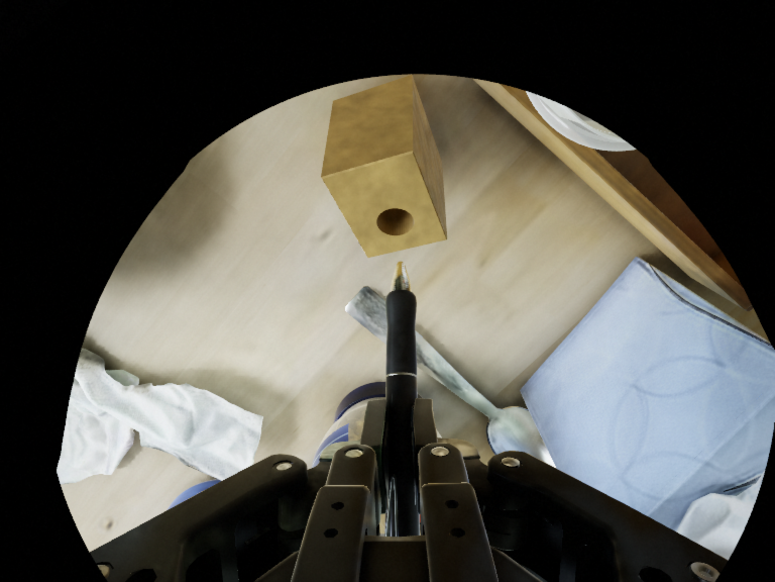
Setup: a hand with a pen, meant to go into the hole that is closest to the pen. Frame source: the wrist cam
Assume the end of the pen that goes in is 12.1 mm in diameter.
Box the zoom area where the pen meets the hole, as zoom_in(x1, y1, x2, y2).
zoom_in(270, 170, 490, 390)
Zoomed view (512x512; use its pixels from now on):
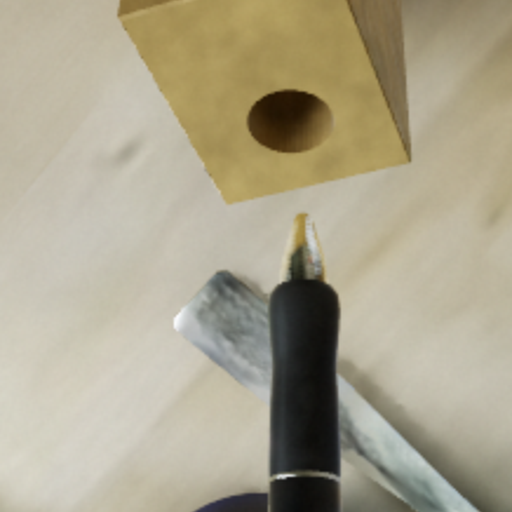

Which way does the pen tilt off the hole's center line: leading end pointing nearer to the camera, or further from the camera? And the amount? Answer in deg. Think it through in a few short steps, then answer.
If it were straight, the pen would be seen about 48° from end-on
It's seen about 63° from end-on
Its tail end leans 63 - 48 = 15° further from the camera, so its leading end points nearer to the camera
So: nearer, 15 deg

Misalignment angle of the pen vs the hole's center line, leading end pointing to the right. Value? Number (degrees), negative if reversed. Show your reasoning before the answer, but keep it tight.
Leading end at [303, 215]
30 mm back along its center line: [304, 381]
If it were straight, that would be at [302, 359]
The difference has a component of 3.0 px to the right
At about 6.29 px/mm, that's 3.0 / 6.29 = 0.5 mm
Its tail end leans asin(0.5 / 30) = 1° that way, so its leading end points to the left
So: -1

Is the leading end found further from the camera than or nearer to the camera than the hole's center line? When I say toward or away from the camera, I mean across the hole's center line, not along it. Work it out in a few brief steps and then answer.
Leading end at [303, 215], hole at [290, 122]
Gap along the axis ≈ 20.7 mm
Pushed straight in, it lands at [304, 131]
Its miss has a component of 8.5 px further from the camera
Scale that way ≈ 3.98 px/mm
Offset = 8.5 / 3.98 = 2.1 mm
So: further
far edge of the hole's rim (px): [290, 153]
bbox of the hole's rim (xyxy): [247, 90, 333, 152]
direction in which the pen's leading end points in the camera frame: [0.00, -0.92, 0.40]
